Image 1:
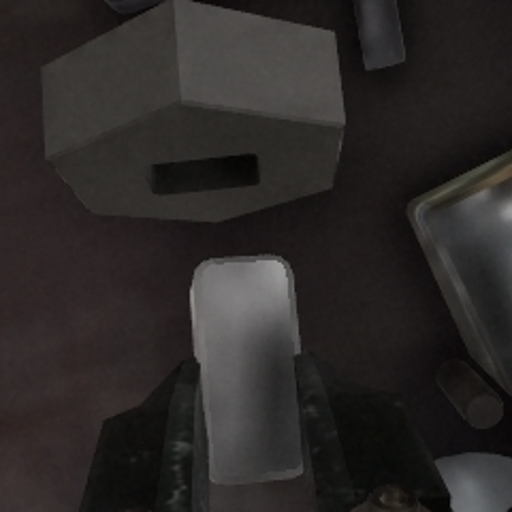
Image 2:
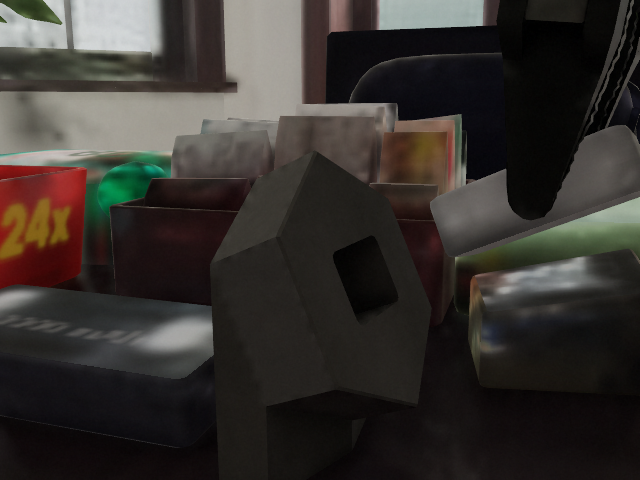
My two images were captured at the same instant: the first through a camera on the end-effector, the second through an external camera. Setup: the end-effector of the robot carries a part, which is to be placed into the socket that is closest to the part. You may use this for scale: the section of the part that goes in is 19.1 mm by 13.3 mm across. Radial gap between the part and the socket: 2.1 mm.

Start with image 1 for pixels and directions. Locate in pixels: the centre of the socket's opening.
(202,175)
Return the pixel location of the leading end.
(238,263)
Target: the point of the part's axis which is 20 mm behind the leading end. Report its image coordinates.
(247,364)
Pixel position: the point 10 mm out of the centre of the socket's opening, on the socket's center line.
(206,222)
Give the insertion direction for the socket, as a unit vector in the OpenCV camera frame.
[-0.08, -0.98, 0.16]
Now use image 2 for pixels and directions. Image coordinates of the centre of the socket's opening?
(367,278)
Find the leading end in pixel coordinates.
(447,230)
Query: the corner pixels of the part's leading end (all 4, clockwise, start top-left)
(423,201), (451,203), (470,256), (443,260)
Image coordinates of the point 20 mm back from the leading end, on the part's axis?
(533,198)
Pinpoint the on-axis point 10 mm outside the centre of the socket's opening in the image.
(404,265)
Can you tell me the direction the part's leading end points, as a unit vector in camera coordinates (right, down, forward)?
[-0.79, 0.33, 0.52]
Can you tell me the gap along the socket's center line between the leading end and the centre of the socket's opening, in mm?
20.3
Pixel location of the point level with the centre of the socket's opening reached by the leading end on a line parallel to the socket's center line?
(372,257)
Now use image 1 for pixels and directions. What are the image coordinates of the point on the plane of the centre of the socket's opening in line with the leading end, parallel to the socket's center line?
(229,165)
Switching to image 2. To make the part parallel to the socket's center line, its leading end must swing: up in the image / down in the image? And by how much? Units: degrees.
1 deg up
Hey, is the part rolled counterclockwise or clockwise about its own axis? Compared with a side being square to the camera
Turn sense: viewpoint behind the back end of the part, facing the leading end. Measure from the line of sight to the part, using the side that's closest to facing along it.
clockwise
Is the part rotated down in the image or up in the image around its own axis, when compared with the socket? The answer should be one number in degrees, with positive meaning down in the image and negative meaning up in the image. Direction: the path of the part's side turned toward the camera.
-10
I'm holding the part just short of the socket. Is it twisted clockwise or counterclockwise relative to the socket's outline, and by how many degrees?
Clockwise, 10 degrees.
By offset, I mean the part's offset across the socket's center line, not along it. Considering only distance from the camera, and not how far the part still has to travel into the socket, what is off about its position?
It is too far from the camera
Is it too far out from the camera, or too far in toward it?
Too far out from the camera, 5.6 mm.
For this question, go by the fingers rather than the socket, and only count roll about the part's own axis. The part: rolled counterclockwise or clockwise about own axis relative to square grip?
clockwise
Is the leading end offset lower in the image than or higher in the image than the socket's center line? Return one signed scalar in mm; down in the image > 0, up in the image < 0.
-4.3
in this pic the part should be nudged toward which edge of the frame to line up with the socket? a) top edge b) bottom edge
b
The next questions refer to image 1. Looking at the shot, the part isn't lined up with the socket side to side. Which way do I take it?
Left
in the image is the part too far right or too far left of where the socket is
too far right
